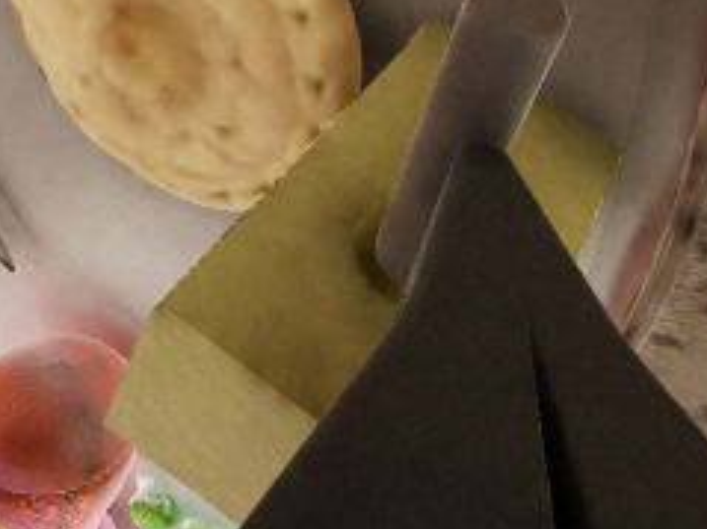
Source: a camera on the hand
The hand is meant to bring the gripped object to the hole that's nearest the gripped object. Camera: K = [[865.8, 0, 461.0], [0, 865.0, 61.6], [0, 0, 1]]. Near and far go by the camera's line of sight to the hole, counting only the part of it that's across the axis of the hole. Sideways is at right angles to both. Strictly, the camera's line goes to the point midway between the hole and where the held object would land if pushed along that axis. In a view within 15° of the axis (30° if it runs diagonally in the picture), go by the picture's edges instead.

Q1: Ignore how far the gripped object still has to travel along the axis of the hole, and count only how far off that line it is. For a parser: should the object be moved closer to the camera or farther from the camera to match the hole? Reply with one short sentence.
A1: It should be moved farther from the camera.

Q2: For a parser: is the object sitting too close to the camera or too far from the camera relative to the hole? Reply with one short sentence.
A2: It is too close to the camera.

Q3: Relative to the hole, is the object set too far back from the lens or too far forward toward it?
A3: Too far forward toward the lens, 1.6 mm.

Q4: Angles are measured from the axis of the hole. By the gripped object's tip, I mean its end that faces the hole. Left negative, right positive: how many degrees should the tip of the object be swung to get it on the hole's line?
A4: -8°

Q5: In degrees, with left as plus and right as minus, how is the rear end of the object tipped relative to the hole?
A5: +8°

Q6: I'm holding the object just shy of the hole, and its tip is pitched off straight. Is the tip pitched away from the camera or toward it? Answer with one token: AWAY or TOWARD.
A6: AWAY

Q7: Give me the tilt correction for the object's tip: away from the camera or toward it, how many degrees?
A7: Toward the camera, 7°

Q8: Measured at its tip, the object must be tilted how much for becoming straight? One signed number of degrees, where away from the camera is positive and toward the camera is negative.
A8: -7°
